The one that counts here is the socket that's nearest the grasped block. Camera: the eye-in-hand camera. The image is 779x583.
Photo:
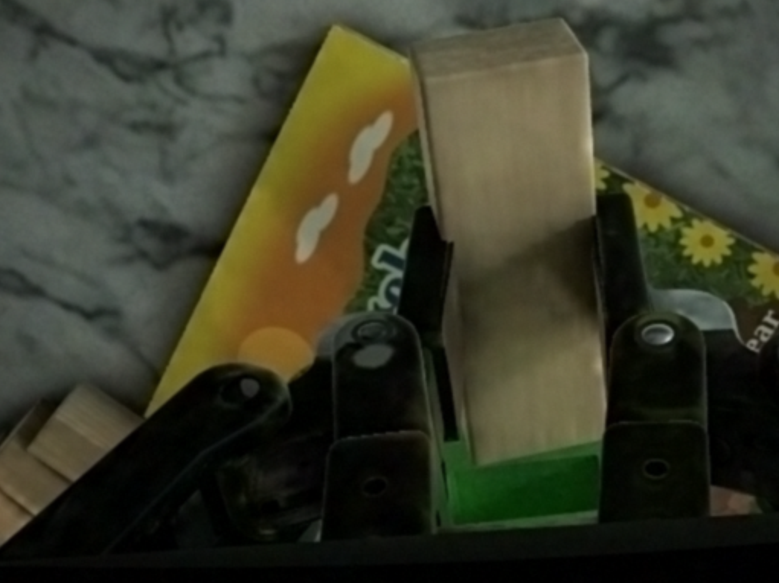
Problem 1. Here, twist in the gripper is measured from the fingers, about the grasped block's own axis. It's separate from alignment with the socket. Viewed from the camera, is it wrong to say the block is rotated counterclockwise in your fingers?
No

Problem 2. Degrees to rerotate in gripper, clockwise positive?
+12°

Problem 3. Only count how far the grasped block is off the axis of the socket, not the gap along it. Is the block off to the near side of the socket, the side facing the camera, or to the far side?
near

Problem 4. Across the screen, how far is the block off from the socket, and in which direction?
3.9 mm to the right

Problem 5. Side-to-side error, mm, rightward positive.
3.9 mm

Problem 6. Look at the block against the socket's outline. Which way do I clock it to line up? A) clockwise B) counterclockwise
A

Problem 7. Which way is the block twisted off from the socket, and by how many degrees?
Counterclockwise, 11°

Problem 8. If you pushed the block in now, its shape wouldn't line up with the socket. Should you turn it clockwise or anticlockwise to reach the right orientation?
Turn it clockwise.

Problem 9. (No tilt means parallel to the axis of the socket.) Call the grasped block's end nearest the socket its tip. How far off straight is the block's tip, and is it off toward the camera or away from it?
14°, away from the camera

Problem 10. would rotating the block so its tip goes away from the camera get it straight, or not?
no
